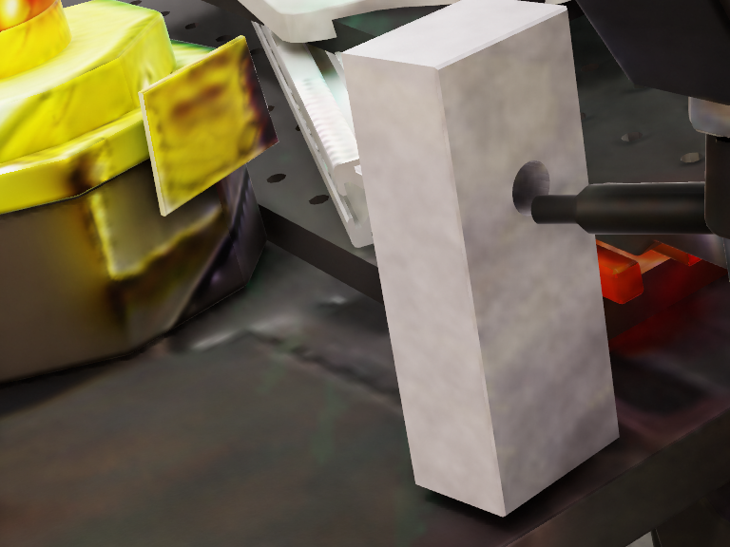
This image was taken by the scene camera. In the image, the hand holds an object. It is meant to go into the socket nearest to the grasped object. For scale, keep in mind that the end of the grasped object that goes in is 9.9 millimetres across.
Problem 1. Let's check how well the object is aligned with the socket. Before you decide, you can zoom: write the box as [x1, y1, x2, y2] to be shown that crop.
[450, 150, 680, 380]
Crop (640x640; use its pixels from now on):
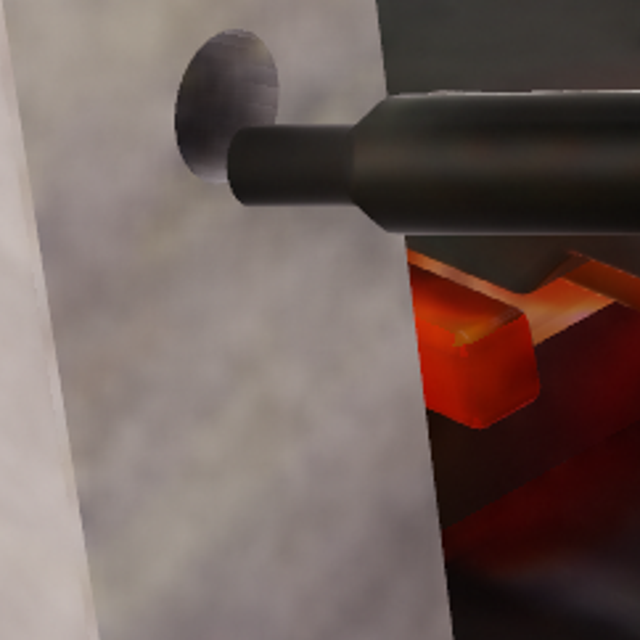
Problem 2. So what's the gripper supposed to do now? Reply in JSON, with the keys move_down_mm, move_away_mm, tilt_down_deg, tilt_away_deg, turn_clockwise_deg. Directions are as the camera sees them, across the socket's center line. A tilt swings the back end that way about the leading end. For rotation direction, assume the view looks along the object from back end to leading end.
{"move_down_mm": -3.9, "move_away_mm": 1.4, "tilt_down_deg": 10, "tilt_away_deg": -3, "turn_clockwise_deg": 0}
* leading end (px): (250, 165)
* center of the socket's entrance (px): (227, 106)
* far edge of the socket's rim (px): (276, 117)
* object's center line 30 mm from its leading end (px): (600, 162)
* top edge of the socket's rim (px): (243, 29)
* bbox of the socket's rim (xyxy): [174, 28, 279, 183]
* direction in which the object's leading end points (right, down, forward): [-0.75, -0.02, 0.66]
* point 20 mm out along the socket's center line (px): (437, 149)
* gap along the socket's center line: 5 mm
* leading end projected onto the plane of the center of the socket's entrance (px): (204, 155)
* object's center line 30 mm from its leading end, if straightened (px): (576, 236)
